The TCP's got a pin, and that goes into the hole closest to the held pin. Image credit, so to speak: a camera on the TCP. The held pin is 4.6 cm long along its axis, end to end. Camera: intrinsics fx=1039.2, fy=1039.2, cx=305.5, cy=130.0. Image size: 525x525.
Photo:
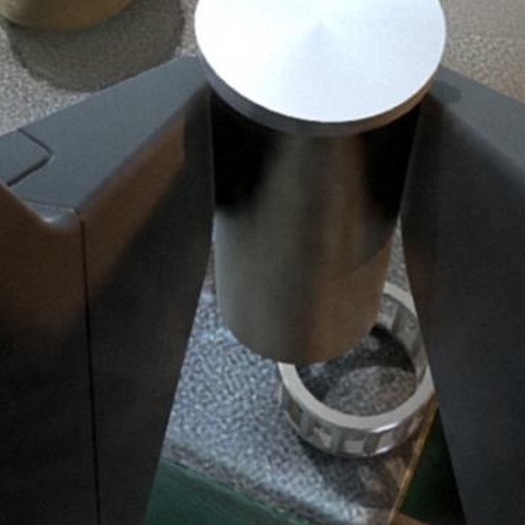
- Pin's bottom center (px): [298, 291]
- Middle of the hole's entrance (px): [360, 349]
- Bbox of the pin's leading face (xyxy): [216, 223, 380, 366]
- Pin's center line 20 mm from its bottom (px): [306, 194]
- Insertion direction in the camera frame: [-0.05, 0.55, 0.83]
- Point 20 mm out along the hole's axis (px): [374, 292]
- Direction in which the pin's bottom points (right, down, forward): [-0.05, 0.63, 0.78]
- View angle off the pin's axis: 30°

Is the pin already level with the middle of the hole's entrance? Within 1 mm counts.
No
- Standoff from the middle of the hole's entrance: 31.5 mm
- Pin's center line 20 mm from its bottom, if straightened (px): [307, 210]
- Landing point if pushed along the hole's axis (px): [288, 383]

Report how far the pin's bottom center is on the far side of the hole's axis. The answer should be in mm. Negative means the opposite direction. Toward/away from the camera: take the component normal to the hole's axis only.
-7.3

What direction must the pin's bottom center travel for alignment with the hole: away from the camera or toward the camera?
Away

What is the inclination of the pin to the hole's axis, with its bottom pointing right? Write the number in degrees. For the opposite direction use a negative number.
1

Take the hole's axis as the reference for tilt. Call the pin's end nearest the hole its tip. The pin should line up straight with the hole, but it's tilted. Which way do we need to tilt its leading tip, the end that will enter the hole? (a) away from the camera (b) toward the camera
a

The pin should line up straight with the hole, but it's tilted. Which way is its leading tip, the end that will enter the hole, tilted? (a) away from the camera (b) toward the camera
b
